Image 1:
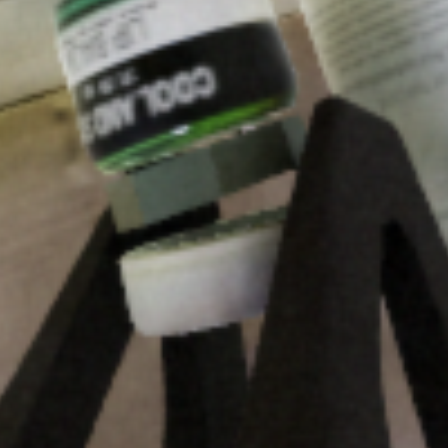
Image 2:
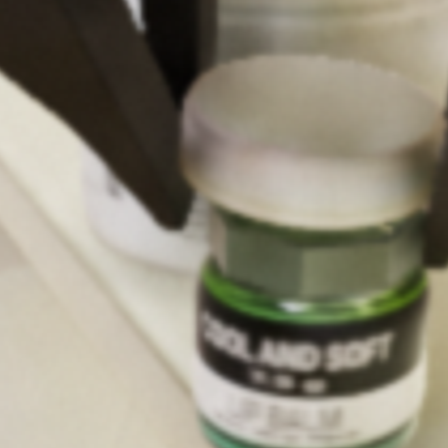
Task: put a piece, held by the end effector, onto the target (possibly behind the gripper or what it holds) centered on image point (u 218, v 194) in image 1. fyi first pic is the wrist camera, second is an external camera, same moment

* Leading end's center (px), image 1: (242, 221)
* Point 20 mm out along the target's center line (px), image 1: (269, 354)
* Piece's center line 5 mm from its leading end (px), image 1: (251, 262)
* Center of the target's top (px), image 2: (318, 204)
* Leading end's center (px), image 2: (311, 168)
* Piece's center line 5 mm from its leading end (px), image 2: (315, 132)
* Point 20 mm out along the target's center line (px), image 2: (326, 52)
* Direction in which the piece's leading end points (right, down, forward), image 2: [-0.14, 0.92, 0.37]
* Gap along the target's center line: 4 mm
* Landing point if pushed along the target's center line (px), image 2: (309, 200)
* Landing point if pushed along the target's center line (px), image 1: (231, 189)
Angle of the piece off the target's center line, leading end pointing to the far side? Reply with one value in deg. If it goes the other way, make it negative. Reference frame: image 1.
1
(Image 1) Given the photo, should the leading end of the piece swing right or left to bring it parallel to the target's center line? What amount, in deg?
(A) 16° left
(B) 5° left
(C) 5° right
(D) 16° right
B
